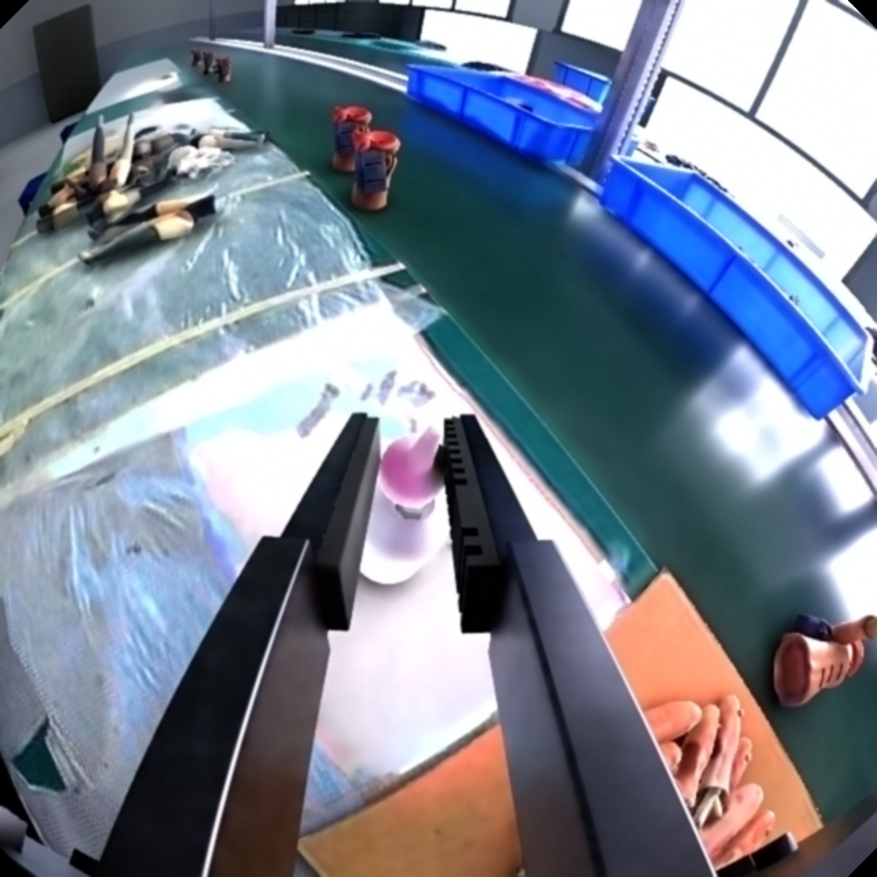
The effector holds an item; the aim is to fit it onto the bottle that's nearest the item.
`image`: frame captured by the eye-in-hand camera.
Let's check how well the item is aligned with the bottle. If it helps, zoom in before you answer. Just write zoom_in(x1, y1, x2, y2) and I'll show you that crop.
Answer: zoom_in(280, 290, 550, 560)
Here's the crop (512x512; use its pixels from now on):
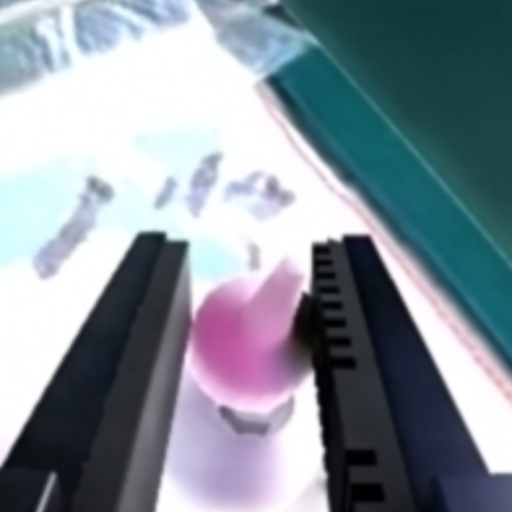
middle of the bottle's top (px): (257, 389)
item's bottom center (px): (248, 351)
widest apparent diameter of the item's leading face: 123 px
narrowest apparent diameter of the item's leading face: 118 px
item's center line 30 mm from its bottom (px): (283, 278)
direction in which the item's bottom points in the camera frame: [-0.18, 0.32, 0.93]
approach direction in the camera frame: [-0.16, 0.52, 0.84]
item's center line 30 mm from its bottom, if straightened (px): (278, 220)
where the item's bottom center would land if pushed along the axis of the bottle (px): (231, 425)
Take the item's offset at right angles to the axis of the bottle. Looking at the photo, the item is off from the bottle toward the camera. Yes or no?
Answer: Yes
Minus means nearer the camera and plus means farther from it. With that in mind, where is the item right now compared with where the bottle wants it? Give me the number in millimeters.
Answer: -7.6 mm
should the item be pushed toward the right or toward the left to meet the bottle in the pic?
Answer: toward the right
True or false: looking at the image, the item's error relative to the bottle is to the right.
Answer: False
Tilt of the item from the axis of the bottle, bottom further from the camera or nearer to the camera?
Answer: further
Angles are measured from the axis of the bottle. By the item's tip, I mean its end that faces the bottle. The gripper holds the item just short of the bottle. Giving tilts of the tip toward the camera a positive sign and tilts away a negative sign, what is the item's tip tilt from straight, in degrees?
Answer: -11.7°
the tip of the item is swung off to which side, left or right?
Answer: left
